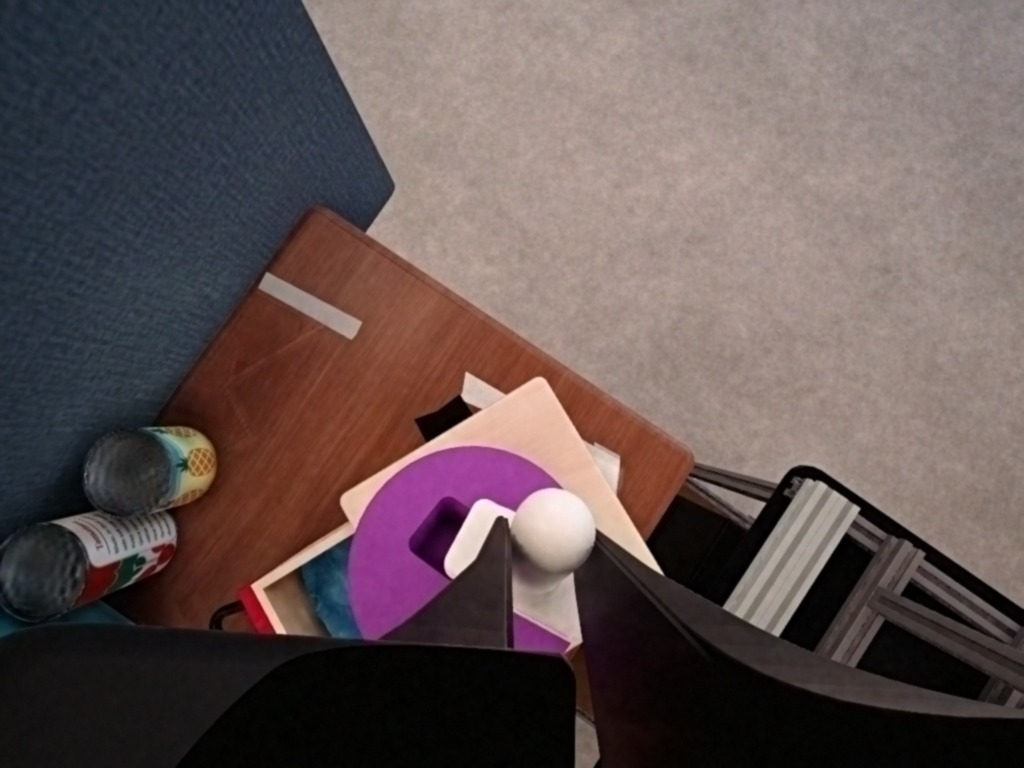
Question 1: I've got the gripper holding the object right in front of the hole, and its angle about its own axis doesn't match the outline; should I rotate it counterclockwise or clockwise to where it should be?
Rotate it 8° clockwise.
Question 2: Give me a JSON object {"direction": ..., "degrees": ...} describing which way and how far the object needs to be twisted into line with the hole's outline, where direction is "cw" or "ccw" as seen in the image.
{"direction": "cw", "degrees": 8}
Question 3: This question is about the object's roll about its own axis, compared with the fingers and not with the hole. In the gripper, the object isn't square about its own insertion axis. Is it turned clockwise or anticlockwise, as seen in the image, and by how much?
clockwise, 22°
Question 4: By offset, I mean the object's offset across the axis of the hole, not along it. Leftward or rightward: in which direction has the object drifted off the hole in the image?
Rightward
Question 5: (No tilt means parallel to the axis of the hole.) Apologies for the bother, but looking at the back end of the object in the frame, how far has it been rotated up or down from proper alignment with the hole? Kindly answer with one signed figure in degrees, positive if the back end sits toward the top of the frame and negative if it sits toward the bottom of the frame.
-3°
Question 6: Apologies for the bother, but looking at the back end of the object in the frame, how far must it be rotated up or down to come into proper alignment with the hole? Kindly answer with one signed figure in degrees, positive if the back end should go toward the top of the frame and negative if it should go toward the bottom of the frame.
+3°
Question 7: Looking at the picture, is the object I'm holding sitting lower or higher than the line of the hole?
lower
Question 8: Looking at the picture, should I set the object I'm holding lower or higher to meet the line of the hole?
higher
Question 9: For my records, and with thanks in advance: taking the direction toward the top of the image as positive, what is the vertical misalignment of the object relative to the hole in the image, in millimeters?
-15.0 mm
